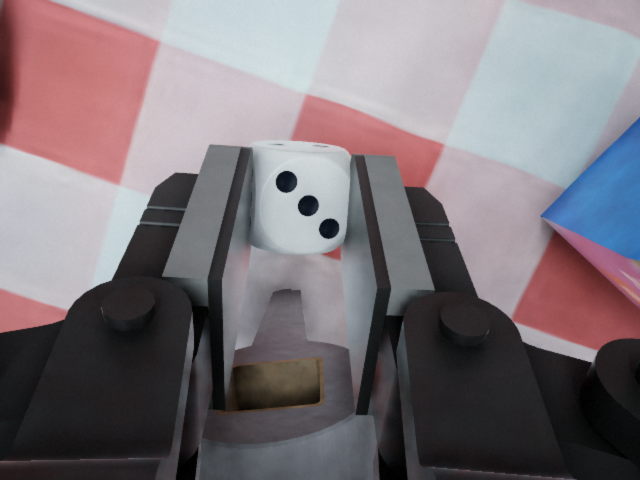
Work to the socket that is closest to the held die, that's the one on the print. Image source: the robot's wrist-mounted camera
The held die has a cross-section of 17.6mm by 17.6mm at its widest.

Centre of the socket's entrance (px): (273, 383)
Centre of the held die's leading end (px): (293, 242)
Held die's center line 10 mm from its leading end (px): (296, 188)
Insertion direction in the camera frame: [0.10, 0.96, 0.24]
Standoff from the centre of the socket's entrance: 28.1 mm
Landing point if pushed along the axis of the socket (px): (308, 381)
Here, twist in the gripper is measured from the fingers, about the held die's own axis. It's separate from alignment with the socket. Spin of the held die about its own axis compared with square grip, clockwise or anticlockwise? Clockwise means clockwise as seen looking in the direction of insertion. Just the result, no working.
Anticlockwise
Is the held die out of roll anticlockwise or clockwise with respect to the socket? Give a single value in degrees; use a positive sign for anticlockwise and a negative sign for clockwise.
15.2
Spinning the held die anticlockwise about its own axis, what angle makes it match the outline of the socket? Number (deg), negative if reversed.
-15.2
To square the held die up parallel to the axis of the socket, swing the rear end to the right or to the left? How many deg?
Left, 9.3°
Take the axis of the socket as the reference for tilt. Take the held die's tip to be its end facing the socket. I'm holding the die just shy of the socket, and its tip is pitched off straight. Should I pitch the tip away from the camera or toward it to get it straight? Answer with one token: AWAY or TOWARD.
TOWARD
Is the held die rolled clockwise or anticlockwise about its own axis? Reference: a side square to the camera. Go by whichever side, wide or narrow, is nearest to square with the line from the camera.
Anticlockwise
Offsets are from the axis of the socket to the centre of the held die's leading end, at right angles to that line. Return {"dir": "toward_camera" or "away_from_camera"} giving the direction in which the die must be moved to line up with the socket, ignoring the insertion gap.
{"dir": "away_from_camera"}
